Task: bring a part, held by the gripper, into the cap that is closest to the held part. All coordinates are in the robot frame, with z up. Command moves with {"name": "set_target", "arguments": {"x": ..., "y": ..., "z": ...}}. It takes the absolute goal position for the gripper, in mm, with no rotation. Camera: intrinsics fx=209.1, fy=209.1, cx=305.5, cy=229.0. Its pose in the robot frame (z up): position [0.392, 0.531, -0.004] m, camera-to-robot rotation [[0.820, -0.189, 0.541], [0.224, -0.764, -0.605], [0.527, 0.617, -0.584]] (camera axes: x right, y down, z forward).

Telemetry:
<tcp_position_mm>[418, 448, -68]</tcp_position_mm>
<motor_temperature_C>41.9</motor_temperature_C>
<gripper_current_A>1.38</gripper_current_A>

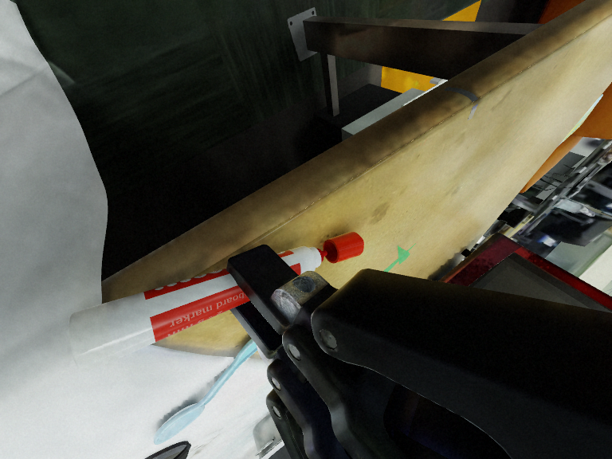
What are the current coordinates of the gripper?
[418, 448, -68]

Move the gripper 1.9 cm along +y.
{"name": "set_target", "arguments": {"x": 418, "y": 467, "z": -68}}

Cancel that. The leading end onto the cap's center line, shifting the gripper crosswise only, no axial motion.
{"name": "set_target", "arguments": {"x": 418, "y": 444, "z": -70}}
